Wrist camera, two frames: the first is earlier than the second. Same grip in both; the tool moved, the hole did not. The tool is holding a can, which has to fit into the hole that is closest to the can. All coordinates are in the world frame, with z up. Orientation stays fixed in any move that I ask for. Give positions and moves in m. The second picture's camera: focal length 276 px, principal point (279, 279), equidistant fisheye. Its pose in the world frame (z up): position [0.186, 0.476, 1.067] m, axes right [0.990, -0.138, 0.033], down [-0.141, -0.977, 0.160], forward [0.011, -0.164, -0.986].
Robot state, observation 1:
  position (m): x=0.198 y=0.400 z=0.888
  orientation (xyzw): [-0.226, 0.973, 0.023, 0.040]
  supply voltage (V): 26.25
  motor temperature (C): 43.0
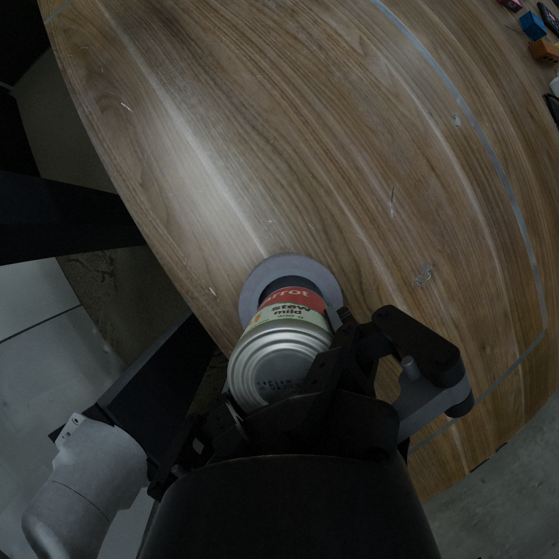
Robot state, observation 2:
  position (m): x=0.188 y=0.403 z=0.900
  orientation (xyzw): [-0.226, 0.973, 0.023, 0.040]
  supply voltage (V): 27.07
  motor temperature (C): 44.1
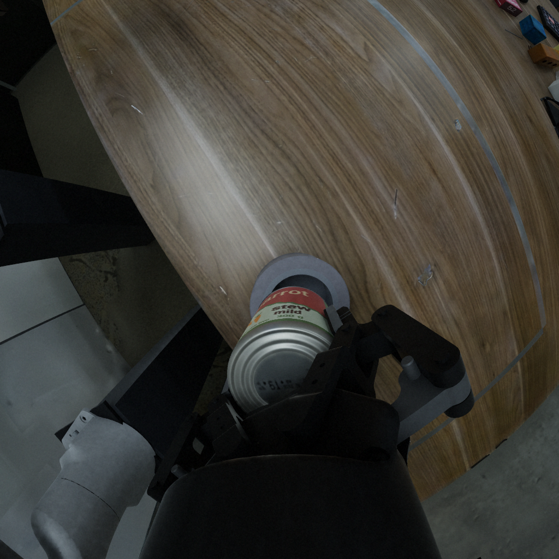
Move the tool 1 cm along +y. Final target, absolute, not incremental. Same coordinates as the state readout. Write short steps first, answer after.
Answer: Now at x=0.188 y=0.403 z=0.900
Move by x=0.000 y=0.010 z=0.000
x: 0.188 + 0.000 = 0.188
y: 0.403 + 0.010 = 0.413
z: 0.900 + 0.000 = 0.900
So: x=0.188 y=0.413 z=0.900

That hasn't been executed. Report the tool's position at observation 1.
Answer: x=0.198 y=0.400 z=0.888

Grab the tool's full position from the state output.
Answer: x=0.188 y=0.403 z=0.900
